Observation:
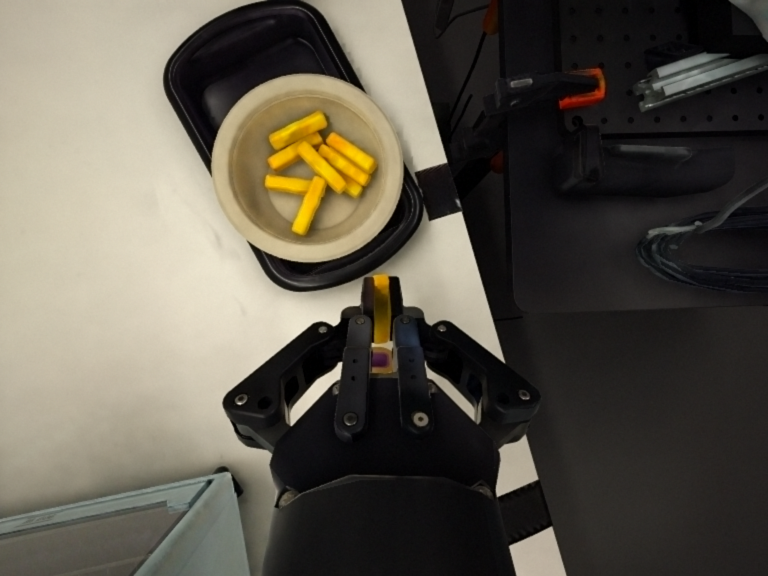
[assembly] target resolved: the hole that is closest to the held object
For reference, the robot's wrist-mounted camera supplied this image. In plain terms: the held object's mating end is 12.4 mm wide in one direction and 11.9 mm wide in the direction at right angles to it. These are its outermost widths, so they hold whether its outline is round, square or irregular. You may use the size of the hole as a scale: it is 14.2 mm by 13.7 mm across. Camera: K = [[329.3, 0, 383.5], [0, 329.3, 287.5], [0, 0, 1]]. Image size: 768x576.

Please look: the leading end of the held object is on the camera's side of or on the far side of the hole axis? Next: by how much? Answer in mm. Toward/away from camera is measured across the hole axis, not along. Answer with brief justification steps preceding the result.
Leading end at (379, 339), hole at (377, 360)
Gap along the axis ≈ 25.7 mm
Pushed straight in, it lands at (378, 365)
Its miss has a component of 5.0 px towards the camera
Scale that way ≈ 0.97 px/mm
Offset = 5.0 / 0.97 = 5.2 mm
So: camera's side, 5.2 mm
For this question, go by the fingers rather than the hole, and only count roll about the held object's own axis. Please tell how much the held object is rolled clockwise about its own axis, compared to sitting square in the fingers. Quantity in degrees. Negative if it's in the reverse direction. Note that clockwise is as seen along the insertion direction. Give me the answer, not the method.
-9
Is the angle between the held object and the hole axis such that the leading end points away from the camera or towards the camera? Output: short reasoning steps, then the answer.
If it were straight, the held object would be seen about 48° from end-on
It's seen about 44° from end-on
Its back end leans 48 - 44 = 4° towards the camera, so its leading end points away from the camera
So: away
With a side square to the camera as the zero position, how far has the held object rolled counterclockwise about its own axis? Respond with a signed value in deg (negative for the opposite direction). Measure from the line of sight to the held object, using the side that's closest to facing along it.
11
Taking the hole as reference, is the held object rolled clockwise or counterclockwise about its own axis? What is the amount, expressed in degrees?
counterclockwise, 7°
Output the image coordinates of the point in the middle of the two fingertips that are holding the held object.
(382, 288)
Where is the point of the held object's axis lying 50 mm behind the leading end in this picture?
(381, 282)
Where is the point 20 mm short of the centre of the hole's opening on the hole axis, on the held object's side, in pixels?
(378, 340)
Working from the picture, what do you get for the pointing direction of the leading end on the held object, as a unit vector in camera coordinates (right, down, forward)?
[-0.03, 0.79, 0.61]
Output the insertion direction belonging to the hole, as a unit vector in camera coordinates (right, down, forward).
[-0.04, 0.84, 0.55]
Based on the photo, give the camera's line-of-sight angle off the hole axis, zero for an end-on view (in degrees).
45°
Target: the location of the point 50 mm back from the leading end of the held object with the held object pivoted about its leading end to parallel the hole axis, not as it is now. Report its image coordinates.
(382, 279)
